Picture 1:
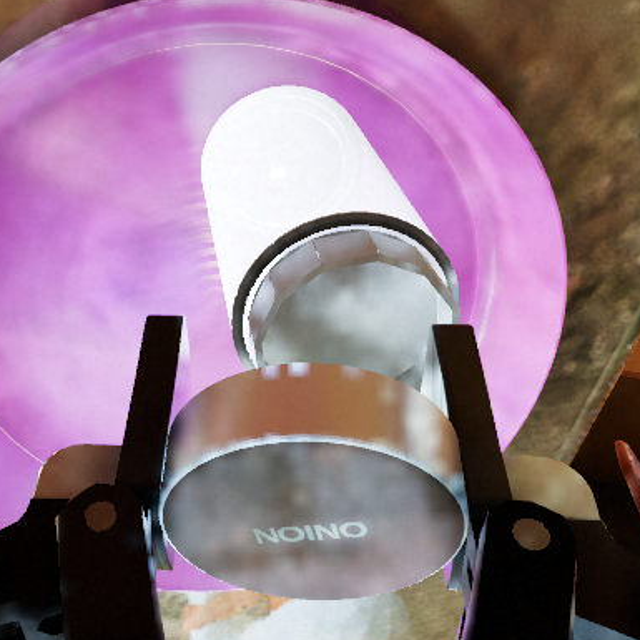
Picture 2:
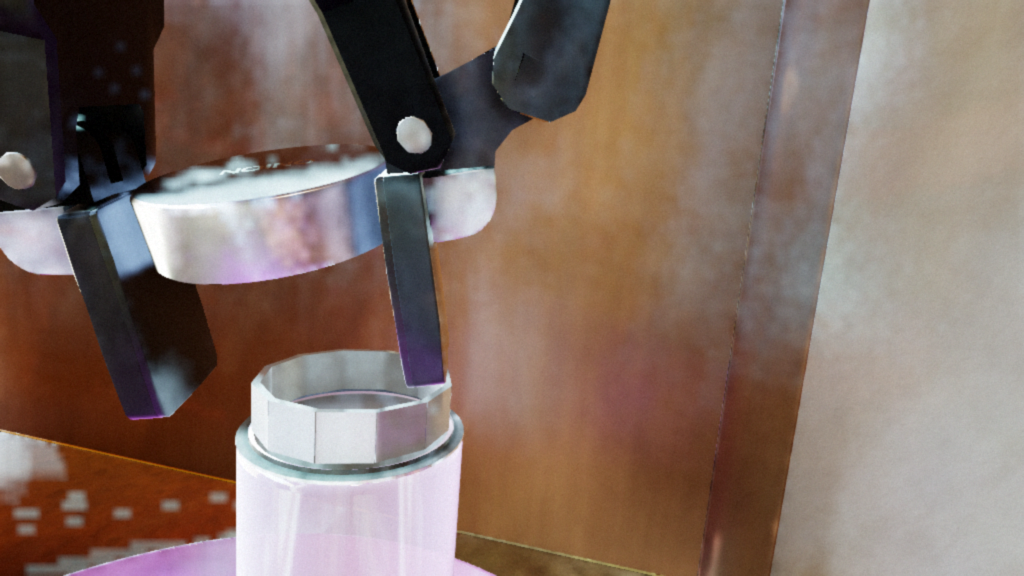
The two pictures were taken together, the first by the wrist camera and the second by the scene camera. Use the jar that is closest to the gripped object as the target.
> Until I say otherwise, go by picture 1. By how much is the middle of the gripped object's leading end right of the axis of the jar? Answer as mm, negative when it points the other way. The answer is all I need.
-13.0

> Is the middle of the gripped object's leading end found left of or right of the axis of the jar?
left

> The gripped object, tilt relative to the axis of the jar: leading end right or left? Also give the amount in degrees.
14° right

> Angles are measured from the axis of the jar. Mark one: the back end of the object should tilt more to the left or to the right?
right

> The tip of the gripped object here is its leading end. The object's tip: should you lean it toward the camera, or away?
away
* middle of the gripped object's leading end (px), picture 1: x=310, y=455
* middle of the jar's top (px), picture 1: x=357, y=348
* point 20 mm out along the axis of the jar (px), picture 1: x=387, y=418
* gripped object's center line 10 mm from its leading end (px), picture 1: x=310, y=514
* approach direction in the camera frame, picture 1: [-0.08, -0.48, 0.88]
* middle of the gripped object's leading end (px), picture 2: x=287, y=235
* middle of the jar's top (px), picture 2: x=356, y=375
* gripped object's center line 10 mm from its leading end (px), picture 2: x=273, y=182
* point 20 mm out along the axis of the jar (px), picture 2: x=359, y=275
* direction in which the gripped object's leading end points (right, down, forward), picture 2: [0.08, 0.90, 0.42]
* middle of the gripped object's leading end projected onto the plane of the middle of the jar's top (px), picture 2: x=285, y=372
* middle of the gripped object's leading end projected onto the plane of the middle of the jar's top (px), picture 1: x=282, y=357
